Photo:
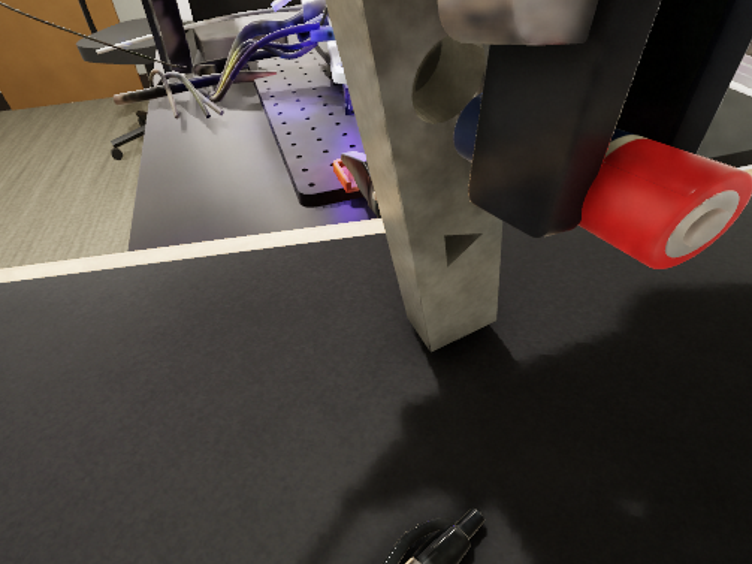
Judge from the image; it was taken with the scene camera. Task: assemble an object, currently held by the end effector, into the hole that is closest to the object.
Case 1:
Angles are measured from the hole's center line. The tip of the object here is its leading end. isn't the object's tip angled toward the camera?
no
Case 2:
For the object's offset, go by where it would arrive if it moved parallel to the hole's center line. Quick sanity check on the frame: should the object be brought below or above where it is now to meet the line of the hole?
Above
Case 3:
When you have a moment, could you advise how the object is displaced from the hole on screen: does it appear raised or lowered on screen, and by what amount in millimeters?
Lowered, 4 mm
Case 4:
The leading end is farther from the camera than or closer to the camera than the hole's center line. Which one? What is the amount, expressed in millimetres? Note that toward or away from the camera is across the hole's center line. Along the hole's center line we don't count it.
4 mm farther
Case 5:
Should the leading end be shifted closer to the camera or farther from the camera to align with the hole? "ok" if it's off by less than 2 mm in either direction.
Closer
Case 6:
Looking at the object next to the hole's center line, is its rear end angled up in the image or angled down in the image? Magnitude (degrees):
5 degrees up
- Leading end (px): (480, 124)
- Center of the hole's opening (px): (448, 81)
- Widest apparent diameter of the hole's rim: 99 px
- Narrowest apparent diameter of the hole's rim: 62 px
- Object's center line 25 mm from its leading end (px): (564, 163)
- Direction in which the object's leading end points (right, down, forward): [-0.28, -0.66, 0.70]
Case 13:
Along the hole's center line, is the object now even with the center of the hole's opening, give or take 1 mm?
No
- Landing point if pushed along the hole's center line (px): (450, 104)
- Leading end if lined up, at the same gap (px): (479, 100)
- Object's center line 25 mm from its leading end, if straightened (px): (558, 177)
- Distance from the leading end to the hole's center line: 6 mm
